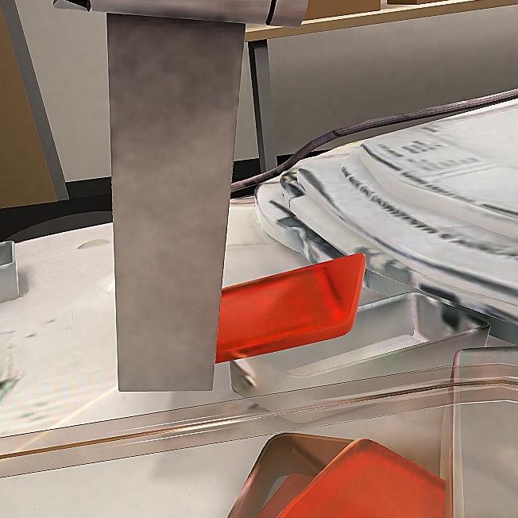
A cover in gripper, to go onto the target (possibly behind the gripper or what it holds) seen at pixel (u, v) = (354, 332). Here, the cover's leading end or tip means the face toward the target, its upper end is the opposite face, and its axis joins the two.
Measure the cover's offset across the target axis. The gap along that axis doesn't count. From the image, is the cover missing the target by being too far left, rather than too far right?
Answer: Yes
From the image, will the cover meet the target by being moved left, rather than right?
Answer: No
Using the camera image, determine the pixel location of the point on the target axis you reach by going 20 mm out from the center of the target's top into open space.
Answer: (353, 271)
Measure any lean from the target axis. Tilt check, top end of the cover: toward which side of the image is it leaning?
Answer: Left
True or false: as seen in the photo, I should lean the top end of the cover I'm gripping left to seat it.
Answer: False
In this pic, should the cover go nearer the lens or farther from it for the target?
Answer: Farther
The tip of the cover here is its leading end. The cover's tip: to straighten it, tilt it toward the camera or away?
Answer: Toward, by 2°.
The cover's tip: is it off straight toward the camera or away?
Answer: Away, by 2°.
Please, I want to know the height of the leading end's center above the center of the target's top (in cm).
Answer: 1.21 cm
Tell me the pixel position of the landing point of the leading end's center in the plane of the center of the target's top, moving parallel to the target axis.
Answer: (263, 357)
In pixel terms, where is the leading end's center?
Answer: (259, 321)
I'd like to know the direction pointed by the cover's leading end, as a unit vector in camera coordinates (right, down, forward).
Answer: [0.24, 0.85, 0.47]
